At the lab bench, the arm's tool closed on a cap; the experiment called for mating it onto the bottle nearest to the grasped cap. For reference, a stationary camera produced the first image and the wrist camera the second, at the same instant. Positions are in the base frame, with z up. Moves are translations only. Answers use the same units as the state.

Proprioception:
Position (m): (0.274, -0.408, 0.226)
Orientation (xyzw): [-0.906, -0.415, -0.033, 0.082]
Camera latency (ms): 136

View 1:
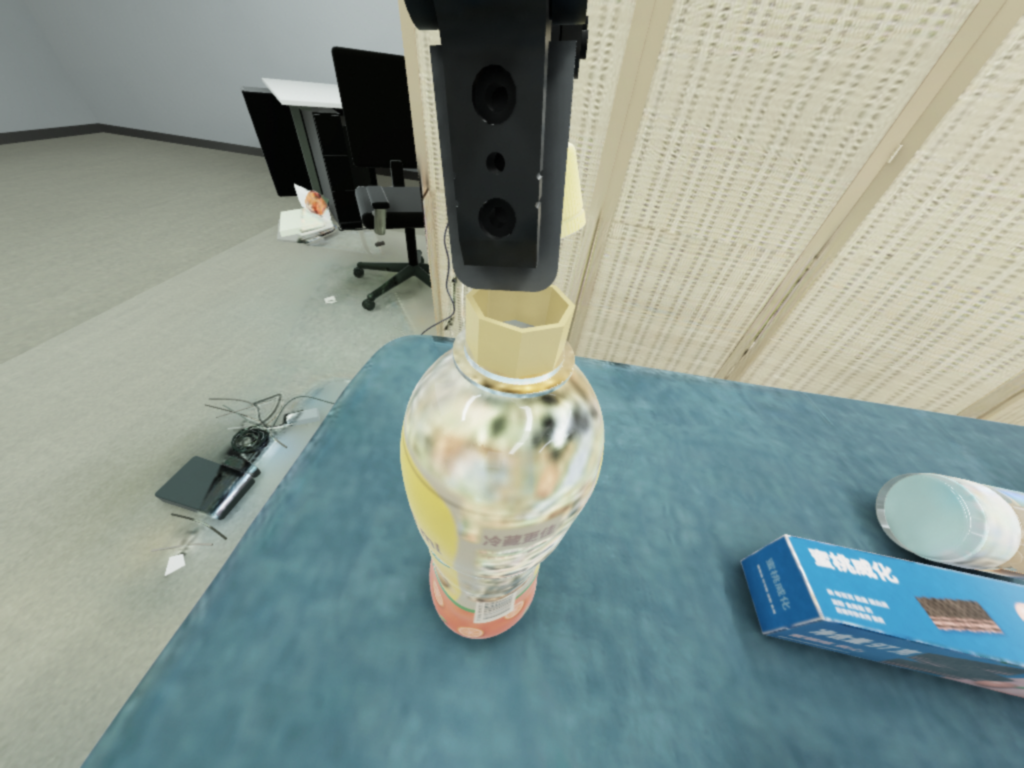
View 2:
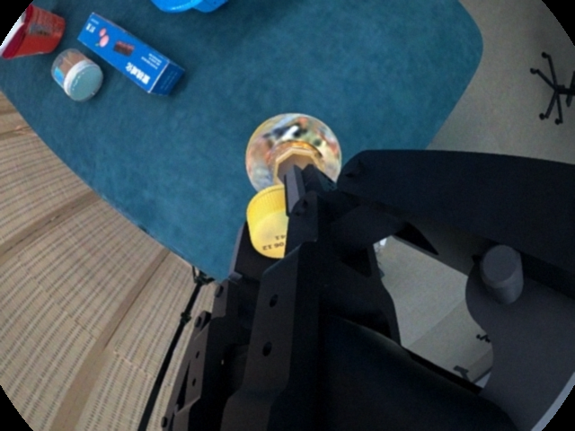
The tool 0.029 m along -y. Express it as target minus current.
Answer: (0.000, -0.029, 0.000)
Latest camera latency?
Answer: 136 ms
